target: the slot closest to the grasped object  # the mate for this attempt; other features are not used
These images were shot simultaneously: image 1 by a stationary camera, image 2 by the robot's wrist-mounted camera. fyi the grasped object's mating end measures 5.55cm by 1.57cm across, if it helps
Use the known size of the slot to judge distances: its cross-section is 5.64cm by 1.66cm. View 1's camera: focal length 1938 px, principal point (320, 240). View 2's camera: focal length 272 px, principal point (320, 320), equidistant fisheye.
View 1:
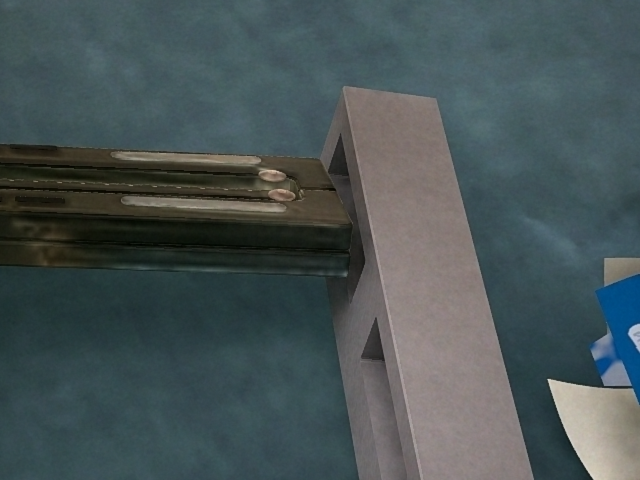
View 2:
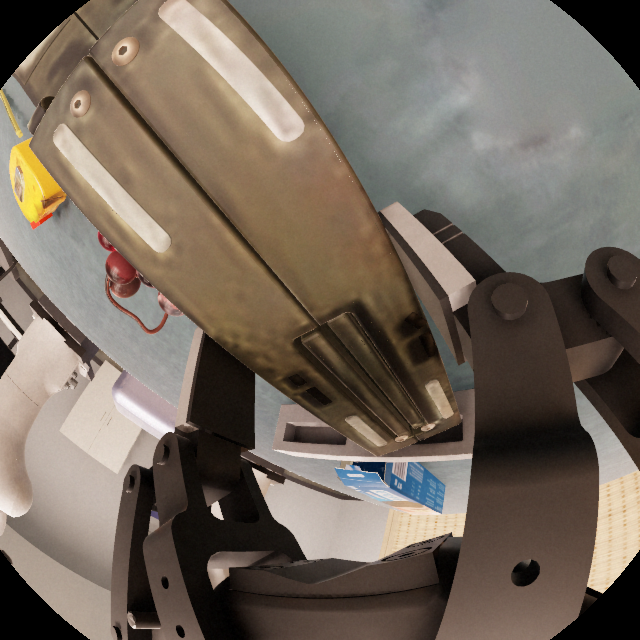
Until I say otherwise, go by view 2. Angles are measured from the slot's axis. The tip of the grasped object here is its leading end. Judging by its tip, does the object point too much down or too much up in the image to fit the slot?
down
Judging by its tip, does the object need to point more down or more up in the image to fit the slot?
up
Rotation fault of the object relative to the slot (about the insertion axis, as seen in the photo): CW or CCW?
CCW
